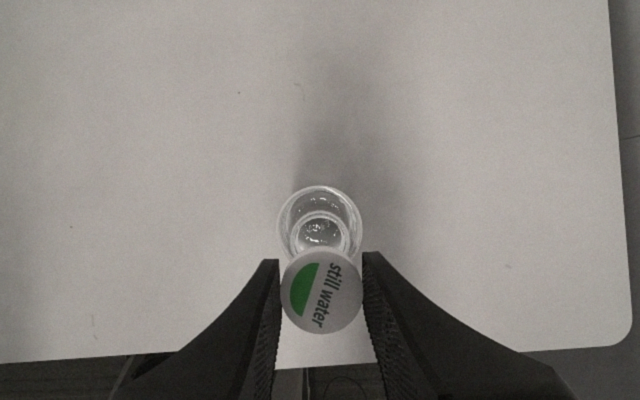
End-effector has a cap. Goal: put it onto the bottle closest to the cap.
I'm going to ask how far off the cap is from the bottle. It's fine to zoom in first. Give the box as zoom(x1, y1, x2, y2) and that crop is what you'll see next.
zoom(210, 130, 450, 370)
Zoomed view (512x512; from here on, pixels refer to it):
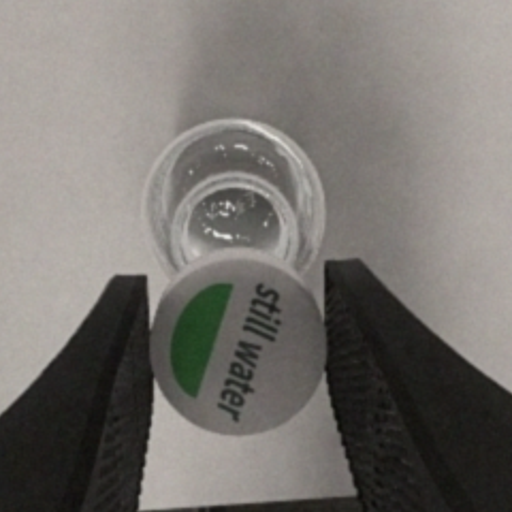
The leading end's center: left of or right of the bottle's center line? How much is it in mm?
0.5 mm right
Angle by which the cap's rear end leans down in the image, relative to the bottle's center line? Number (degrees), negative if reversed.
1.3
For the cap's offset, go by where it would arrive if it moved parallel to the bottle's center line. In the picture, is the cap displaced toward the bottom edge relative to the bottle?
Yes
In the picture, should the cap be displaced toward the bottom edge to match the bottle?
No
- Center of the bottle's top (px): (234, 240)
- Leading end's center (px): (237, 329)
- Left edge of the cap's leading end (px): (154, 329)
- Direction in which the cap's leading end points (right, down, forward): [0.00, -0.01, 1.00]
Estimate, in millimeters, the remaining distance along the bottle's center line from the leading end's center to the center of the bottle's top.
Can't tell exactly from nearly end-on: probably 3 to 18 mm. A look from the side would help.
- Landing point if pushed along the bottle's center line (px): (237, 315)
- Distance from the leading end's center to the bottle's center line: 15.4 mm
